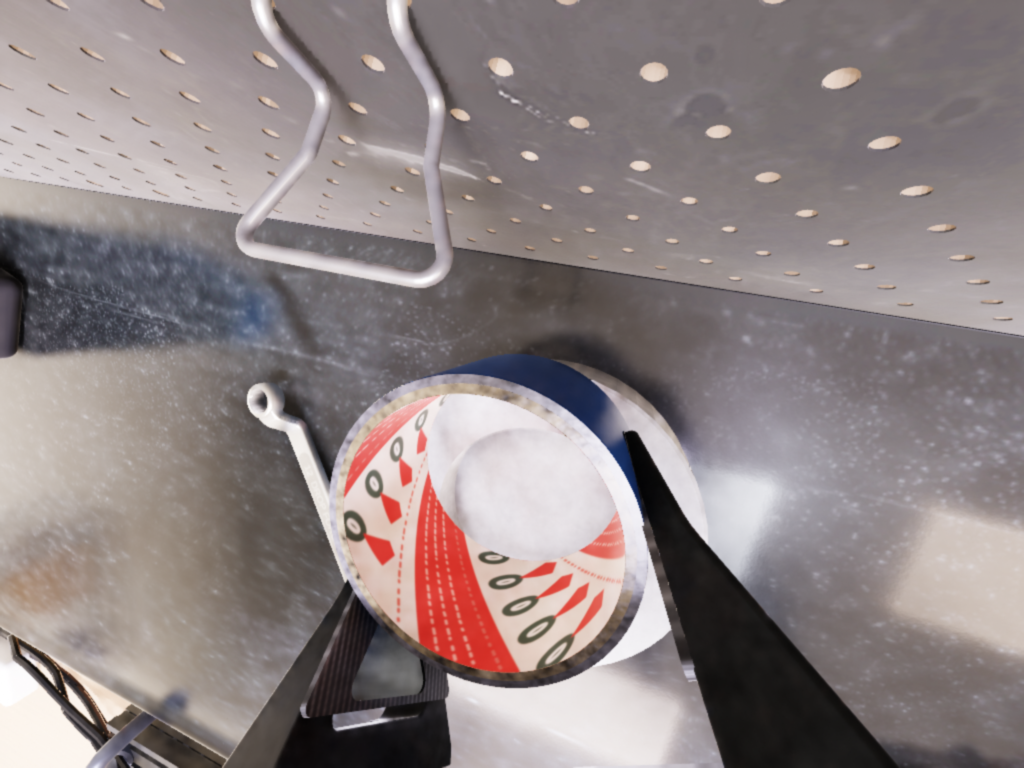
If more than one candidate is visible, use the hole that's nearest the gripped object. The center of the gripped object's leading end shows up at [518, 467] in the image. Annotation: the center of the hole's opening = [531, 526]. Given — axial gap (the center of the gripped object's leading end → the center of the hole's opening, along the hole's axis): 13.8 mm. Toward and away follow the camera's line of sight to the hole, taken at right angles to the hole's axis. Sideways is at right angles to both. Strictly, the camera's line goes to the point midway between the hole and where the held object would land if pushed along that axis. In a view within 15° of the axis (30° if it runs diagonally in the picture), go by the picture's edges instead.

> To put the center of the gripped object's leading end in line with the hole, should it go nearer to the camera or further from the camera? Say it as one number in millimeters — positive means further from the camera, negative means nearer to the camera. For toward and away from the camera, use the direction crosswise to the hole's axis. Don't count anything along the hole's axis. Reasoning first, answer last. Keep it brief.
Leading end at [518, 467], hole at [531, 526]
Gap along the axis ≈ 13.8 mm
Pushed straight in, it lands at [527, 454]
Its miss has a component of 60.2 px nearer to the camera
Scale that way ≈ 2.21 px/mm
Offset = 60.2 / 2.21 = 27.2 mm
So: +27.2
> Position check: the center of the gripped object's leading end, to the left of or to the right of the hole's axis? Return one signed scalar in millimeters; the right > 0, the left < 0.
-14.8
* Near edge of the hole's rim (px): [578, 442]
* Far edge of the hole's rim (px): [490, 599]
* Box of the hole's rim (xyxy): [438, 427, 638, 618]
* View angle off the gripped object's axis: 26°
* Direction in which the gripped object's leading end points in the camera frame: [0.27, -0.17, 0.95]
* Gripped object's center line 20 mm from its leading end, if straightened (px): [502, 491]
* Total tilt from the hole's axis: 1°
